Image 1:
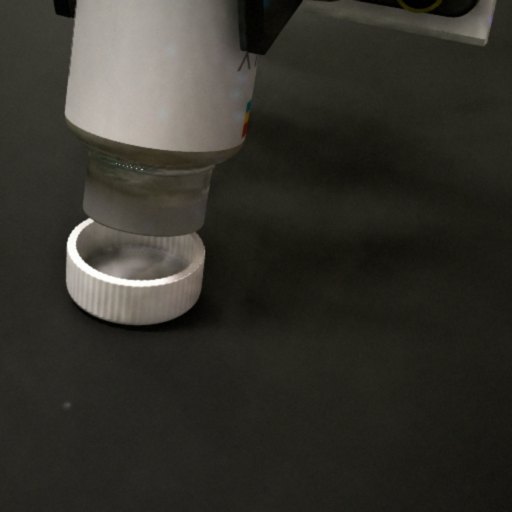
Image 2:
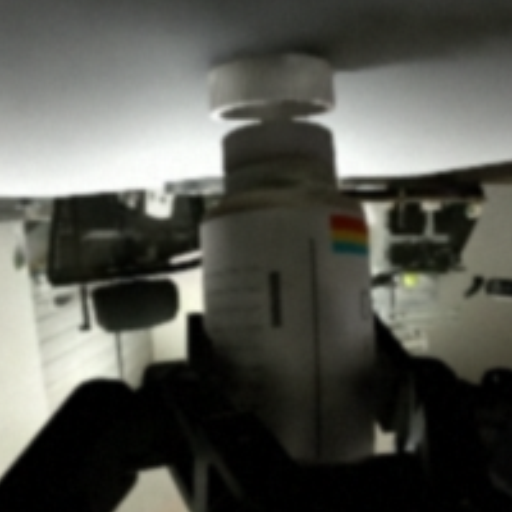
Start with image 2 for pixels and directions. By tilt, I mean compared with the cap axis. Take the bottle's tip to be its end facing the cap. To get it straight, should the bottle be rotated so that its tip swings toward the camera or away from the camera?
Toward the camera

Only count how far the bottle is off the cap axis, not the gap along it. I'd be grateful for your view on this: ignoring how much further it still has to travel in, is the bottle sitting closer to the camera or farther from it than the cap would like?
closer

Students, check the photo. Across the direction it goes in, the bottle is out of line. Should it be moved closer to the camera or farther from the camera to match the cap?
Farther

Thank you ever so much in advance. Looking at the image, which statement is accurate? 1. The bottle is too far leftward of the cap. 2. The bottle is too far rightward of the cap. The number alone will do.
2
